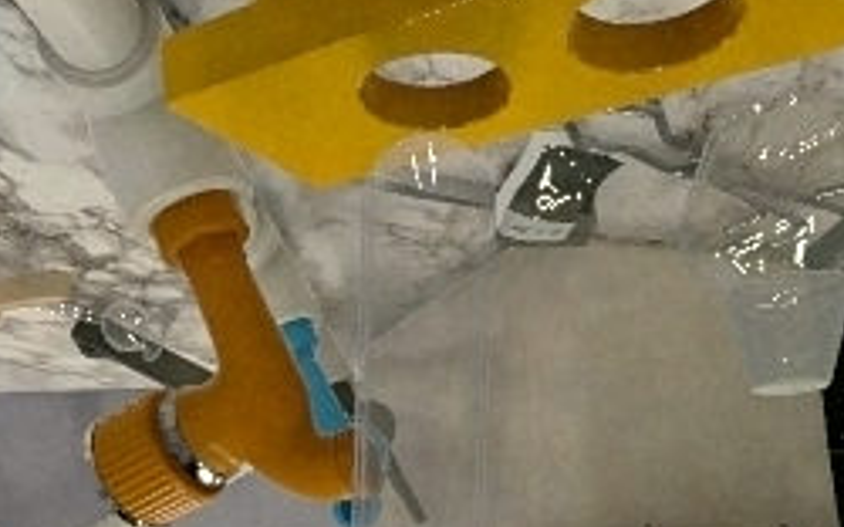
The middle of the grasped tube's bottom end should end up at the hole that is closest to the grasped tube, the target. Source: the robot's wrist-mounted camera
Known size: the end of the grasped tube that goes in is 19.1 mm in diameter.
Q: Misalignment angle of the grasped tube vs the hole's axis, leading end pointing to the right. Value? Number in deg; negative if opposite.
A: 4.0
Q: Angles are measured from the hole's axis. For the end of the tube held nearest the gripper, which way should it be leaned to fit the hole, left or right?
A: right
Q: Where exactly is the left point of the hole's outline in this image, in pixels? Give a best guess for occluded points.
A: (358, 98)
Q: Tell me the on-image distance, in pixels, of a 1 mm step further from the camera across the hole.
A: 3.4
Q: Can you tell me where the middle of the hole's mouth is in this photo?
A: (435, 95)
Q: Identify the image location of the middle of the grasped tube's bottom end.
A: (431, 138)
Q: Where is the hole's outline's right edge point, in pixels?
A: (512, 91)
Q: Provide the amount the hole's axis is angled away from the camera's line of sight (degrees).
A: 63.9°
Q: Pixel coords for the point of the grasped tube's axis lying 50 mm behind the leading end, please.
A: (419, 483)
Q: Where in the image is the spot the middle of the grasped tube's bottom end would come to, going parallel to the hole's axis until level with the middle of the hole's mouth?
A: (430, 97)
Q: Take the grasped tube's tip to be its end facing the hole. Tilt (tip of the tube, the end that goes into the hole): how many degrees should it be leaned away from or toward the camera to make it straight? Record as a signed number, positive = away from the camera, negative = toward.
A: 4.6°
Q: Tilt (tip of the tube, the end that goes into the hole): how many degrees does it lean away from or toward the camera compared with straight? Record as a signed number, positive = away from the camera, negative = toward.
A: -4.6°
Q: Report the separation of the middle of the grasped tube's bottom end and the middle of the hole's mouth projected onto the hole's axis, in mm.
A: 6.1 mm
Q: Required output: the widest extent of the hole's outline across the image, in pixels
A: 153 px
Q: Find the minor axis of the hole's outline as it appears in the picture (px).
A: 74 px
